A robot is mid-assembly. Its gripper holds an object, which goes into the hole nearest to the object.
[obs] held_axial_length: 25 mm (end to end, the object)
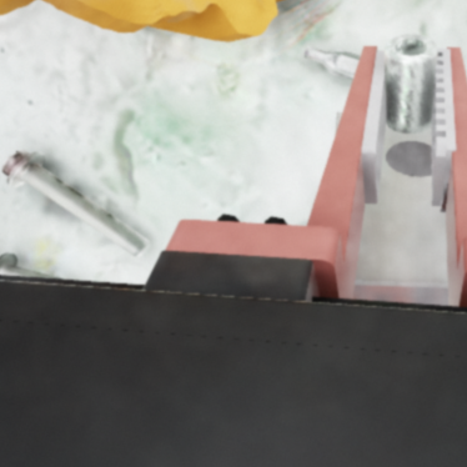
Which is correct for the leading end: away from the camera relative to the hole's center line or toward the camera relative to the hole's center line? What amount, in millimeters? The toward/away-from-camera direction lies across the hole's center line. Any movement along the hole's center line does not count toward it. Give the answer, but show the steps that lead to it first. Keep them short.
Leading end at (409, 120), hole at (414, 159)
Gap along the axis ≈ 16.4 mm
Pushed straight in, it lands at (403, 163)
Its miss has a component of 5.9 px toward the camera
Scale that way ≈ 2.04 px/mm
Offset = 5.9 / 2.04 = 2.9 mm
So: toward, 2.9 mm
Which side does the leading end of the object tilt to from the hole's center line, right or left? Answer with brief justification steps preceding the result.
Leading end at (409, 120)
20 mm back along its center line: (410, 63)
If it were straight, that would be at (417, 59)
The difference has a component of 6.5 px left
At about 3.8 px/mm, that's 6.5 / 3.8 = 1.7 mm
Its back end leans asin(1.7 / 20) = 5° that way, so its leading end points right
So: right
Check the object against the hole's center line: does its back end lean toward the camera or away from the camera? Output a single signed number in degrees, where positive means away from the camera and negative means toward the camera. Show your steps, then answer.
Leading end at (409, 120)
20 mm back along its center line: (410, 63)
If it were straight, that would be at (417, 59)
The difference has a component of 4.8 px toward the camera
At about 1.8 px/mm, that's 4.8 / 1.8 = 2.7 mm
Its back end leans asin(2.7 / 20) = 8° that way, so its leading end points away from the camera
So: -8
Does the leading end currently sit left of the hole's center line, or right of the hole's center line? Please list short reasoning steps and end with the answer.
Leading end at (409, 120), hole at (414, 159)
Gap along the axis ≈ 16.4 mm
Pushed straight in, it lands at (403, 163)
Its miss has a component of 10.8 px left
Scale that way ≈ 3.2 px/mm
Offset = 10.8 / 3.2 = 3.4 mm
So: left
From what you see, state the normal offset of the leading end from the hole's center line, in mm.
4.4 mm
